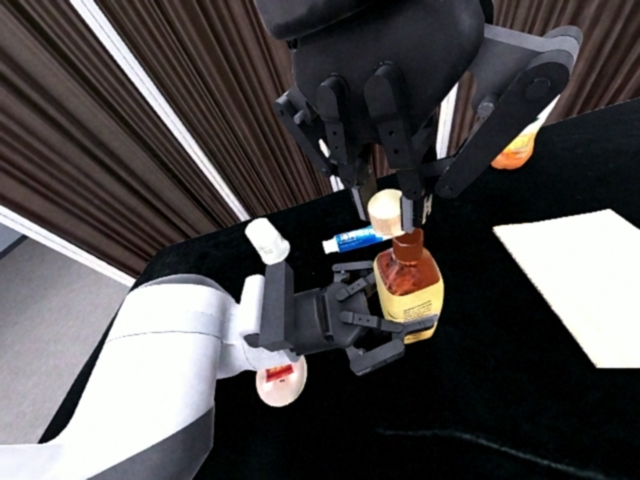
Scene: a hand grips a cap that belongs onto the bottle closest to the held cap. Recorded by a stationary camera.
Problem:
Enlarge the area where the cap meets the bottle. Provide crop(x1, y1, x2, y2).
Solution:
crop(340, 170, 440, 270)
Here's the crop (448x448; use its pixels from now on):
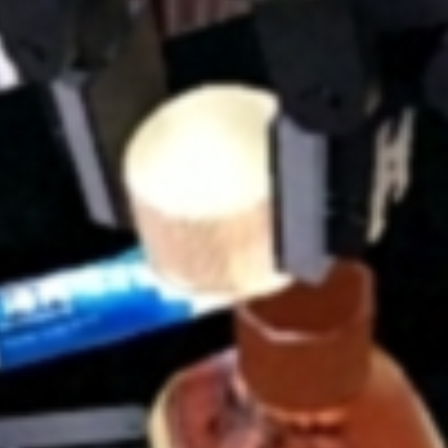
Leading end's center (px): (228, 237)
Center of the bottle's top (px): (302, 290)
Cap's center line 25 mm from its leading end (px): (211, 149)
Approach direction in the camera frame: [0.29, 0.64, 0.71]
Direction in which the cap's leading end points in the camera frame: [0.38, 0.53, 0.76]
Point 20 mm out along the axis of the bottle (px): (304, 210)
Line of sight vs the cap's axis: 37°
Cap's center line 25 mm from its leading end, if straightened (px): (222, 134)
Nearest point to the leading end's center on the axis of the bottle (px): (302, 276)
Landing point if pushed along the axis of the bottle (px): (229, 251)

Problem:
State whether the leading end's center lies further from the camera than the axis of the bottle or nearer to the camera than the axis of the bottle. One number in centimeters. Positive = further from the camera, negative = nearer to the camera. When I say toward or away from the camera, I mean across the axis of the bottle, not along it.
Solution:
+1.05

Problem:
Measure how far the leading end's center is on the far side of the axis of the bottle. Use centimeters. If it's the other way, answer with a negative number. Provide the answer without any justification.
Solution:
+1.05

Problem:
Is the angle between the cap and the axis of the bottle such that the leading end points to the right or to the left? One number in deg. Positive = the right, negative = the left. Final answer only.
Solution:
+4

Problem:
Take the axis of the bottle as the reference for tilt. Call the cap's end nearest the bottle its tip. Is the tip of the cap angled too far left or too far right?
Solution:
Too far right

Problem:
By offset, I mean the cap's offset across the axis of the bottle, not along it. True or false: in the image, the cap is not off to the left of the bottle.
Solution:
False

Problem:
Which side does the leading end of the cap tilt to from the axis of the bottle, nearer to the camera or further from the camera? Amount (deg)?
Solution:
Further, 7°

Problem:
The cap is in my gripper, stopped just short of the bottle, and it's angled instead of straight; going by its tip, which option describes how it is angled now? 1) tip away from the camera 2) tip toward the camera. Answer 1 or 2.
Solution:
1
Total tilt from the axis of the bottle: 8°
